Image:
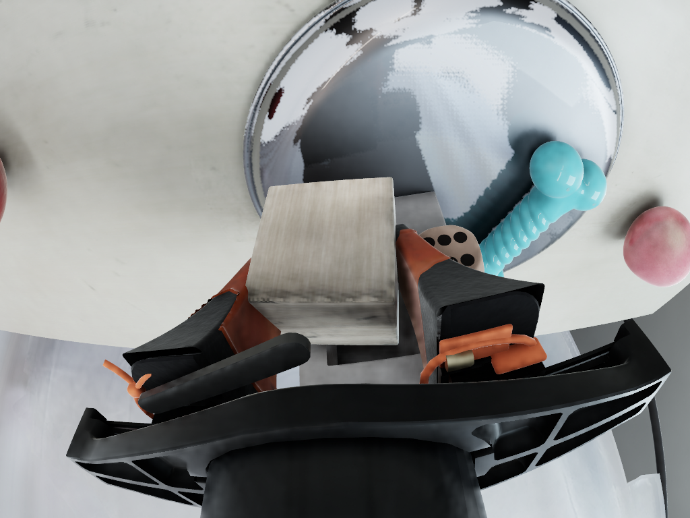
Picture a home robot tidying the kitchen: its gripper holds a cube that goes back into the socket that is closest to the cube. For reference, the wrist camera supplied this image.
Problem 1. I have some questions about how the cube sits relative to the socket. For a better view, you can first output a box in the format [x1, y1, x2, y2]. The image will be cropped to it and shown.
[170, 90, 530, 450]
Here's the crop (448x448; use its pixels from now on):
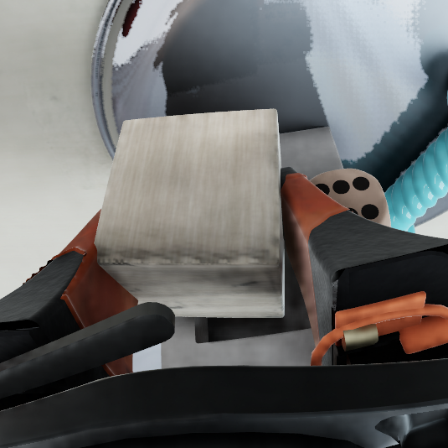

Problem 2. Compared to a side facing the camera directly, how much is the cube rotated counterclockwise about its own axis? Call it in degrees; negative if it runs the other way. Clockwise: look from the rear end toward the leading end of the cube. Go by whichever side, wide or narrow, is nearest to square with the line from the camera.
-24

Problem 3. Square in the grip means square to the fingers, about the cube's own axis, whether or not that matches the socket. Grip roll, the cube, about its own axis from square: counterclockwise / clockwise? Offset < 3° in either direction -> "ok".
clockwise

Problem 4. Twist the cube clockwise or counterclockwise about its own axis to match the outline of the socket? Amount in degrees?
8° counterclockwise

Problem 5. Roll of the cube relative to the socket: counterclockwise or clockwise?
clockwise

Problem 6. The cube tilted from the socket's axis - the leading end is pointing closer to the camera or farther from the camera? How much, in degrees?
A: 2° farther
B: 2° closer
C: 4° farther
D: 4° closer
C

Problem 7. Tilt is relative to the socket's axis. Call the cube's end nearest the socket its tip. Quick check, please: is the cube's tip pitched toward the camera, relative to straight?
No

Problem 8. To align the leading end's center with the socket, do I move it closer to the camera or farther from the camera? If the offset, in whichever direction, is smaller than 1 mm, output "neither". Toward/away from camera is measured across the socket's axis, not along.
closer

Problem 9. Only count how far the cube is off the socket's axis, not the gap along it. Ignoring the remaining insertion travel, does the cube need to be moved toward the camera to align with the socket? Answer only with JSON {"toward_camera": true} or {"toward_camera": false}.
{"toward_camera": true}

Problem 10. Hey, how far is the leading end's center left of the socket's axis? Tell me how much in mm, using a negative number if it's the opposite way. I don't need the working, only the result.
13.6

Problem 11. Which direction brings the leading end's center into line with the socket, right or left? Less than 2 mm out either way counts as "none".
right
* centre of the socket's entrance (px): [261, 267]
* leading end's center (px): [218, 253]
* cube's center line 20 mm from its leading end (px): [207, 227]
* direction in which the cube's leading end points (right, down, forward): [0.17, 0.50, 0.85]
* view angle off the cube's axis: 26°
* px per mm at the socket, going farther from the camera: 2.4
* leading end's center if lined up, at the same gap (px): [260, 261]
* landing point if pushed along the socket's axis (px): [220, 258]
